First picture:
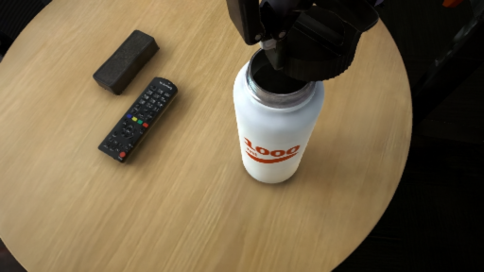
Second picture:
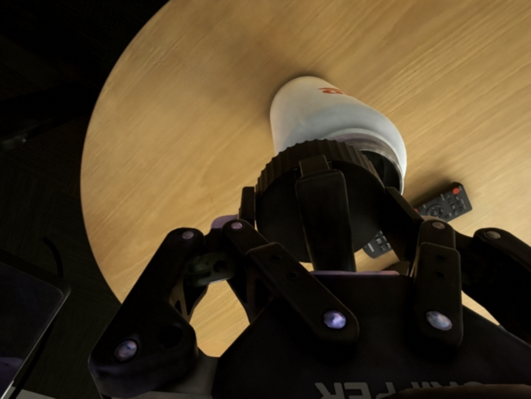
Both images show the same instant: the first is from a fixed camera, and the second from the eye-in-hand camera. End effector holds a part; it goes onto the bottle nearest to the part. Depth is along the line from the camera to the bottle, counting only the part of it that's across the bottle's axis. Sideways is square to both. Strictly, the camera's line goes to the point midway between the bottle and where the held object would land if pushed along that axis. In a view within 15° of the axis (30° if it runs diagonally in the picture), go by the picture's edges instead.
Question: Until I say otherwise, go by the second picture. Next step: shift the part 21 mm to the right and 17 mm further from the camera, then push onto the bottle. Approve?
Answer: Not yet. Tilt the part's rear end 5° to the right and 8° nearer to the camera, pivoting on its leading end. Then make that move, and guide it straight on.
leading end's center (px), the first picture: [312, 51]
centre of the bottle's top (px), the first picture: [281, 67]
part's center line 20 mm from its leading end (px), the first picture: [314, 32]
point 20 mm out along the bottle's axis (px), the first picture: [282, 52]
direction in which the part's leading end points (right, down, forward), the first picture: [0.12, 0.53, 0.84]
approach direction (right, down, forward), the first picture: [0.05, 0.40, 0.92]
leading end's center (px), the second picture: [315, 194]
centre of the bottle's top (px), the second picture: [356, 192]
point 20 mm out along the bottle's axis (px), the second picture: [366, 208]
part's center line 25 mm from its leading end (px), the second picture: [322, 223]
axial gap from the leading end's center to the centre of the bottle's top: 10 mm
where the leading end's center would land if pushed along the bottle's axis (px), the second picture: [312, 186]
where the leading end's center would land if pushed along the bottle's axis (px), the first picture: [310, 59]
